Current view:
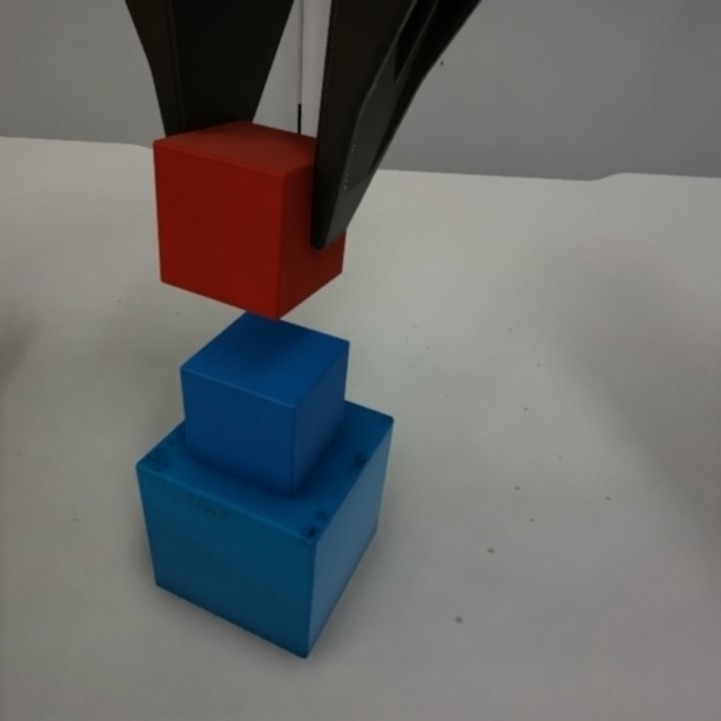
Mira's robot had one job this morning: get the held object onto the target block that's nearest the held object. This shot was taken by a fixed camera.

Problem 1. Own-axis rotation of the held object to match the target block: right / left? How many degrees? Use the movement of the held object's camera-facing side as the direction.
Right, 1.9 degrees
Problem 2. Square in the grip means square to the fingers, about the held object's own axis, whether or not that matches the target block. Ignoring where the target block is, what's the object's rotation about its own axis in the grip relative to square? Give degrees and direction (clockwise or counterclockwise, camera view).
1.7° clockwise
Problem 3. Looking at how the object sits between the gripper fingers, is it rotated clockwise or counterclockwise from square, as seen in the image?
Clockwise
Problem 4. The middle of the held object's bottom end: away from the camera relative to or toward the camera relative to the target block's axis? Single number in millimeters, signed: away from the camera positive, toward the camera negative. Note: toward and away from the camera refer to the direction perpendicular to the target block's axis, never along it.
1.9
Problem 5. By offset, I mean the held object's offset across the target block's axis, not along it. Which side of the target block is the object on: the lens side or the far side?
the far side
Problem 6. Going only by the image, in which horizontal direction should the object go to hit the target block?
Rightward
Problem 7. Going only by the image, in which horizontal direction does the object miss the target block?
Leftward
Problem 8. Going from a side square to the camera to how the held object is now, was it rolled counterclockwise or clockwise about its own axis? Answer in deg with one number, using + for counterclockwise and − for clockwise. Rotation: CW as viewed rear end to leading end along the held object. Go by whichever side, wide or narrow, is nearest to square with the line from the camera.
-32.0
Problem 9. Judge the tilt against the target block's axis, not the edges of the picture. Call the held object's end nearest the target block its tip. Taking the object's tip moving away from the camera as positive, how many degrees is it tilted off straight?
-2.8°
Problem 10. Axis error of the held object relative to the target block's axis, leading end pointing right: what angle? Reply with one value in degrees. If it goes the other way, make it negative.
-2.3
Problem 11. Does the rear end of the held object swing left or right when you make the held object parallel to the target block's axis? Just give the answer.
Left
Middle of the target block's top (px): [268, 352]
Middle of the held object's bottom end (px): [256, 278]
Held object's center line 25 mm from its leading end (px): [259, 162]
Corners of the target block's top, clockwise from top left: [177, 366], [247, 307], [351, 339], [295, 407]
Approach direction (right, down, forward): [-0.08, 0.82, 0.57]
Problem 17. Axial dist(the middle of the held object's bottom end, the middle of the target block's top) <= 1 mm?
No
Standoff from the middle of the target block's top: 18.4 mm
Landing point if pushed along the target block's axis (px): [256, 347]
